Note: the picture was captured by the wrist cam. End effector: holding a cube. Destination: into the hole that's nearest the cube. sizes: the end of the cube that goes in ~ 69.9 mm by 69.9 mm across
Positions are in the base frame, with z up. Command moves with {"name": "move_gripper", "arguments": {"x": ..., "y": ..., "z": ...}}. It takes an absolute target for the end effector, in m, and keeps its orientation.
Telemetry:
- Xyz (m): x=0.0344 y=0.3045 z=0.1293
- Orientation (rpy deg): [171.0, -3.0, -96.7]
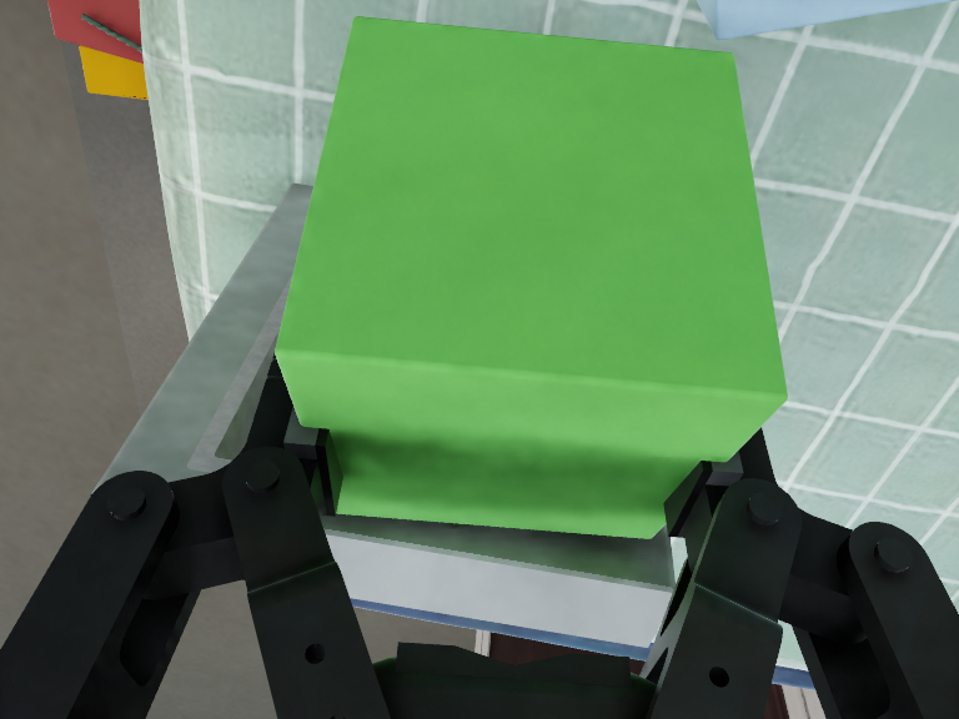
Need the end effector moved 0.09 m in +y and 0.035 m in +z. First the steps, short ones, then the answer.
Now at x=0.0344 y=0.3045 z=0.1293
Move by x=0.0000 y=0.0900 z=0.0350
x: 0.0344 + 0.0000 = 0.0344
y: 0.3045 + 0.0900 = 0.3945
z: 0.1293 + 0.0350 = 0.1643
=> {"name": "move_gripper", "arguments": {"x": 0.0344, "y": 0.3945, "z": 0.1643}}
